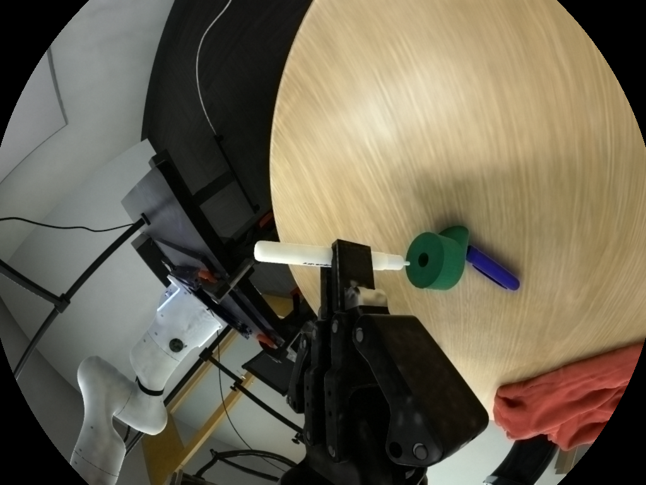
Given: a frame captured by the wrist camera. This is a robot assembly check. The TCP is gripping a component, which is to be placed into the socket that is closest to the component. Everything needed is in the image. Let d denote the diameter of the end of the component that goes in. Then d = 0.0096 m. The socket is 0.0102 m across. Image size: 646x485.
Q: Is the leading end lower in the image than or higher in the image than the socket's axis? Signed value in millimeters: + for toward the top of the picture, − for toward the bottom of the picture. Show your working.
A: Leading end at (409, 263), socket at (423, 259)
Gap along the axis ≈ 7.1 mm
Pushed straight in, it lands at (416, 264)
Its miss has a component of 6.2 px toward the bottom of the picture
Scale that way ≈ 1.44 px/mm
Offset = 6.2 / 1.44 = 4.3 mm
Final answer: -4.3
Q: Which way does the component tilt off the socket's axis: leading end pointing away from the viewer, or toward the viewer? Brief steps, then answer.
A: Leading end at (409, 263)
50 mm back along its center line: (348, 258)
If it were straight, that would be at (345, 251)
The difference has a component of 4.2 px toward the viewer
At about 0.74 px/mm, that's 4.2 / 0.74 = 5.7 mm
Its back end leans asin(5.7 / 50) = 7° that way, so its leading end points away from the viewer
Final answer: Away
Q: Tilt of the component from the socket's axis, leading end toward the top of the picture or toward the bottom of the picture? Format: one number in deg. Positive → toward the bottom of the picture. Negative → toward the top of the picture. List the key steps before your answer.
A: Leading end at (409, 263)
50 mm back along its center line: (348, 258)
If it were straight, that would be at (345, 251)
The difference has a component of 6.6 px toward the bottom of the picture
At about 1.73 px/mm, that's 6.6 / 1.73 = 3.8 mm
Its back end leans asin(3.8 / 50) = 4° that way, so its leading end points toward the top of the picture
Final answer: -4
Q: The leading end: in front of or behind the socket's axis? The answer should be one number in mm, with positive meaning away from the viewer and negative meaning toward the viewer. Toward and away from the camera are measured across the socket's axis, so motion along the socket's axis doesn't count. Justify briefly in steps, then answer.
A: Leading end at (409, 263), socket at (423, 259)
Gap along the axis ≈ 7.1 mm
Pushed straight in, it lands at (416, 264)
Its miss has a component of 5.3 px away from the viewer
Scale that way ≈ 0.95 px/mm
Offset = 5.3 / 0.95 = 5.6 mm
Final answer: 5.6
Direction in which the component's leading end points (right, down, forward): [0.90, 0.10, 0.43]
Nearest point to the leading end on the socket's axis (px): (415, 258)
